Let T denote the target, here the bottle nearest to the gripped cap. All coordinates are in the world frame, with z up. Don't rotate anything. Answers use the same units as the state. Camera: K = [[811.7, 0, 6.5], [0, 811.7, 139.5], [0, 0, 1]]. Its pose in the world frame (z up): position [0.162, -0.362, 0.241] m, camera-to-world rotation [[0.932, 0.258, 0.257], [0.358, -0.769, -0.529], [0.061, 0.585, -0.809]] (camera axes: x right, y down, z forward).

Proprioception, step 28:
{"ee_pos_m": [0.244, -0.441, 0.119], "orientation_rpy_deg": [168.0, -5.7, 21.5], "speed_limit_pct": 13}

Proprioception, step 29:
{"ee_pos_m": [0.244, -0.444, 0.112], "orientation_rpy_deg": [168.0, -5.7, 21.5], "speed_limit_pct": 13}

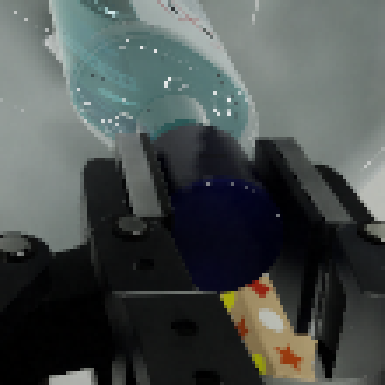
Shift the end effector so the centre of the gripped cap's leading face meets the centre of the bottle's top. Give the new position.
[0.241, -0.441, 0.098]
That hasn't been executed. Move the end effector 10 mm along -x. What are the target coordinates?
[0.234, -0.444, 0.112]
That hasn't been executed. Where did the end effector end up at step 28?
[0.244, -0.441, 0.119]
